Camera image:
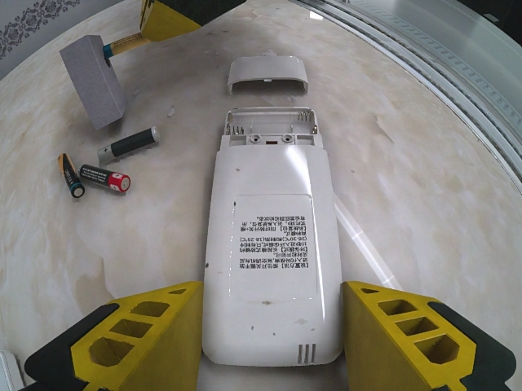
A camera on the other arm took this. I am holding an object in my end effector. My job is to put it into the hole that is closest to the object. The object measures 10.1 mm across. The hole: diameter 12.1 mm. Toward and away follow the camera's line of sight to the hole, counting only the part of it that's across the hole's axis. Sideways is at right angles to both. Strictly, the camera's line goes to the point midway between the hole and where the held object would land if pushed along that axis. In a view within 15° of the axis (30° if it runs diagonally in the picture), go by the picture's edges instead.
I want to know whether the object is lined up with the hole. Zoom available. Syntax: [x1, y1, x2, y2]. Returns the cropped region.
[70, 20, 170, 120]
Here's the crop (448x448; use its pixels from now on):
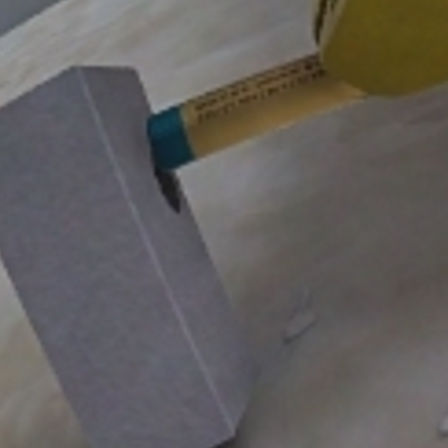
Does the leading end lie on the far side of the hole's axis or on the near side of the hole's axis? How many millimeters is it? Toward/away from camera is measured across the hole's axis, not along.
Unclear from this view: probably between 13 mm to the near side and 0 mm. A closer look or another angle would help.
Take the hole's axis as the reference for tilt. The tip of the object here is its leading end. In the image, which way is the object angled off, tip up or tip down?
Tip up
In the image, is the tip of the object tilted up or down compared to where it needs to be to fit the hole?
up
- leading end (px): (153, 146)
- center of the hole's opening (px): (165, 180)
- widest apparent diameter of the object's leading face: 60 px
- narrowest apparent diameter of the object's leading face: 11 px
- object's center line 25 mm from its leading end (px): (301, 89)
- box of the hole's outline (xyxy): [150, 148, 180, 213]
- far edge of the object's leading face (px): (158, 144)
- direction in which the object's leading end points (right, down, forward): [-0.91, 0.36, -0.23]
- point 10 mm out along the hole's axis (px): (220, 153)
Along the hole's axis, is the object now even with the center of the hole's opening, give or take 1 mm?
yes
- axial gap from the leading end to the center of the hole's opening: 1 mm
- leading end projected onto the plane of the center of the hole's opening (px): (148, 148)
